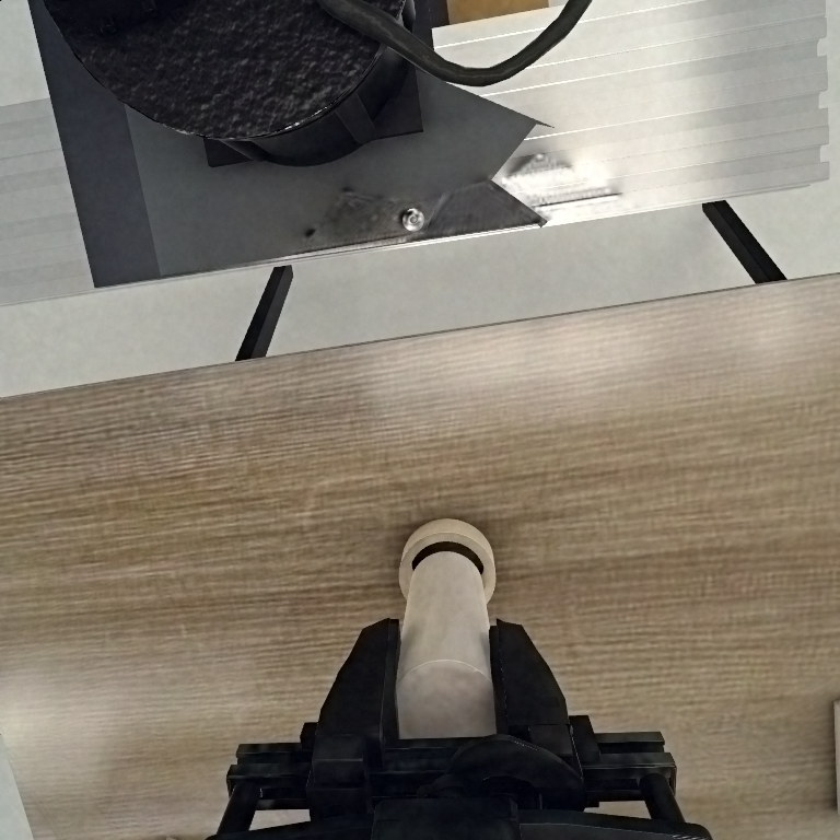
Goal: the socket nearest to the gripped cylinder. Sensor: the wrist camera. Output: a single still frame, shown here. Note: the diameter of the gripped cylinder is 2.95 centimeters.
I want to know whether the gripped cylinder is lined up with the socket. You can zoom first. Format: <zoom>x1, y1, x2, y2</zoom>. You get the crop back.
<zoom>270, 500, 610, 840</zoom>
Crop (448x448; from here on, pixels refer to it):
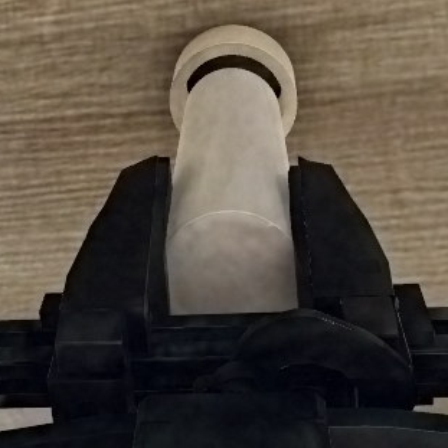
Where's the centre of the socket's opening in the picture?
[233, 102]
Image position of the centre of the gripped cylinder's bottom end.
[232, 113]
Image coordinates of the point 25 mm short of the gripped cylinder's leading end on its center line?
[232, 146]
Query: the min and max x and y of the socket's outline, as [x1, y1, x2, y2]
[183, 55, 282, 149]
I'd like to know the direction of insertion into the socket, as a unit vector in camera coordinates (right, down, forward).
[0.06, -0.19, 0.98]
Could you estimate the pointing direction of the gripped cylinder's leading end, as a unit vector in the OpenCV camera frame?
[0.05, -0.08, 1.00]
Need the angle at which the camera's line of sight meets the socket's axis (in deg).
26
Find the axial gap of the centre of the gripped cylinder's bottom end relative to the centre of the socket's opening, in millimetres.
7.9
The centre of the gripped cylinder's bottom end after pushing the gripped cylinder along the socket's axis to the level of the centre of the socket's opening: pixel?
[232, 102]
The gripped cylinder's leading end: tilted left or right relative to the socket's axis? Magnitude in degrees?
1° left
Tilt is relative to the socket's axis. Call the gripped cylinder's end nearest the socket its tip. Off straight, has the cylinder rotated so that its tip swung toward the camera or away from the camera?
Away from the camera
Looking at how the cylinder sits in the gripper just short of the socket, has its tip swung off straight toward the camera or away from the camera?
Its tip has swung 7° away from the camera.
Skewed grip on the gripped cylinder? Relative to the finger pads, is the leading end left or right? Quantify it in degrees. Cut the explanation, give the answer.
0°
